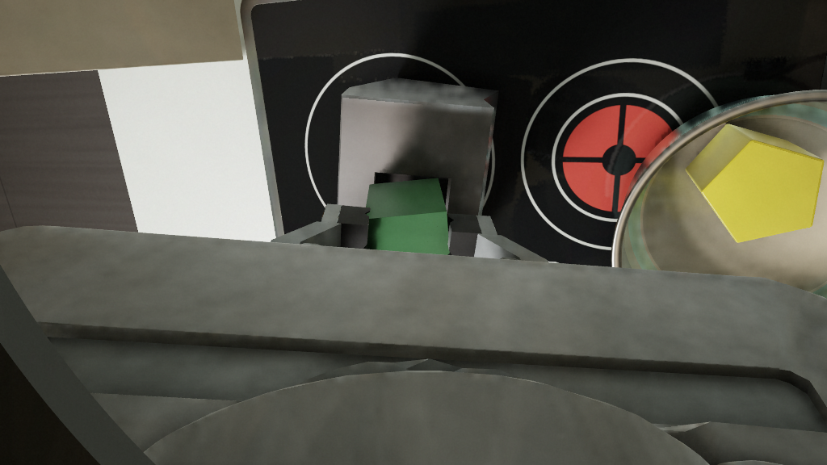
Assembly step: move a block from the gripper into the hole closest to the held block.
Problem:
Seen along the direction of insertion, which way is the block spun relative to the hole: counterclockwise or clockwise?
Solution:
It's spun counterclockwise.
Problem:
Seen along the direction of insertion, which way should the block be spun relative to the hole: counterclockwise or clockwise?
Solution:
It should be spun clockwise.
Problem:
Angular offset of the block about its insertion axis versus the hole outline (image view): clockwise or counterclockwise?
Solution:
counterclockwise
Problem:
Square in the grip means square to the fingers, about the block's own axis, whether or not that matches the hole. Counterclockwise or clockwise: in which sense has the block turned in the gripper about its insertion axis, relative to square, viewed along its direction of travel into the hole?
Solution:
Counterclockwise
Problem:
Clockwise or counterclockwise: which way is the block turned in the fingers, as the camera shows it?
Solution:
counterclockwise
